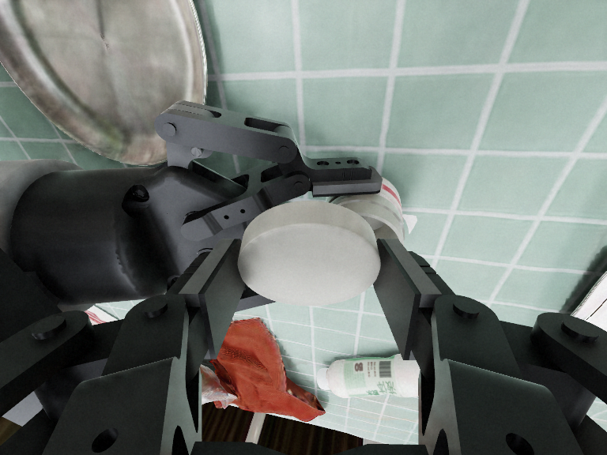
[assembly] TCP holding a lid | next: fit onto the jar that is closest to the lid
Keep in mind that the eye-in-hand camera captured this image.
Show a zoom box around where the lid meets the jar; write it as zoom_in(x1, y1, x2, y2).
zoom_in(110, 20, 470, 380)
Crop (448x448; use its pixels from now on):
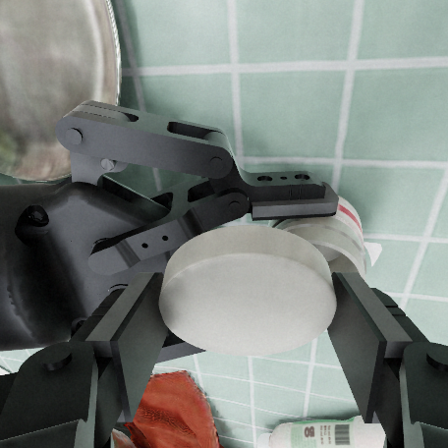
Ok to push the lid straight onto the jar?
No. Swing the lid's tail end 12 degrees left and 9 degrees closer to the camera, pivoting on its leading end. Shift the lid 22 mm right and 21 mm farther from the camera. Then push it straight on.
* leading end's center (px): (247, 286)
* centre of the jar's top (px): (309, 284)
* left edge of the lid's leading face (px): (165, 284)
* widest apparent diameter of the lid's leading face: 165 px
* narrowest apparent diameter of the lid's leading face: 105 px
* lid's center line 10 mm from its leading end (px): (247, 312)
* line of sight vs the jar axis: 41 degrees
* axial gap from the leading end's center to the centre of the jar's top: 31 mm
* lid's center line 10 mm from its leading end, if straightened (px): (240, 308)
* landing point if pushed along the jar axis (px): (262, 236)
